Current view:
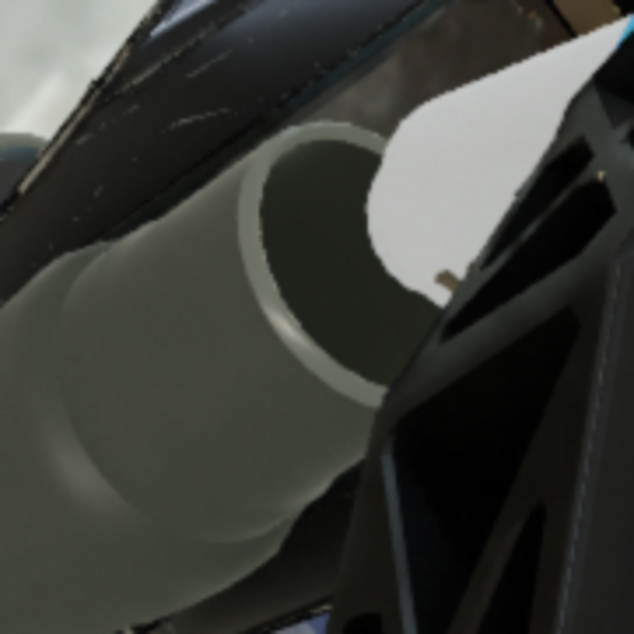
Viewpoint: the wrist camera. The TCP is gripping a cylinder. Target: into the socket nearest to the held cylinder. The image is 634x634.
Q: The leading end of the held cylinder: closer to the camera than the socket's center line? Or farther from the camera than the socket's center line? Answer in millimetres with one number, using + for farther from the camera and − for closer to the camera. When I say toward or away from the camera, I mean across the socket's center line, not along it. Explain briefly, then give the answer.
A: Leading end at (431, 220), socket at (374, 257)
Gap along the axis ≈ 4.4 mm
Pushed straight in, it lands at (390, 249)
Its miss has a component of 17.5 px farther from the camera
Scale that way ≈ 10.09 px/mm
Offset = 17.5 / 10.09 = 1.7 mm
=> 1.7
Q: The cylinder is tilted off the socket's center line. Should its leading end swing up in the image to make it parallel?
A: no
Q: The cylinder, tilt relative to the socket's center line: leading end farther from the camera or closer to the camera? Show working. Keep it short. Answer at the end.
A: If it were straight, the cylinder would be seen about 50° from end-on
It's seen about 35° from end-on
Its tail end leans 50 - 35 = 15° closer to the camera, so its leading end points farther from the camera
=> farther
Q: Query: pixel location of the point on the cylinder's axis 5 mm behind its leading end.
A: (473, 204)
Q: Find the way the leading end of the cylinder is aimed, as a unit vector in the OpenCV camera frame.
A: [-0.62, 0.34, 0.71]
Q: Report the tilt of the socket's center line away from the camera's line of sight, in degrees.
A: 49 degrees
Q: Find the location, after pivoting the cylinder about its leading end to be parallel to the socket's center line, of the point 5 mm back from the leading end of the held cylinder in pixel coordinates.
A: (479, 185)
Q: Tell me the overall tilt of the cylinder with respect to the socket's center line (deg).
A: 18 degrees
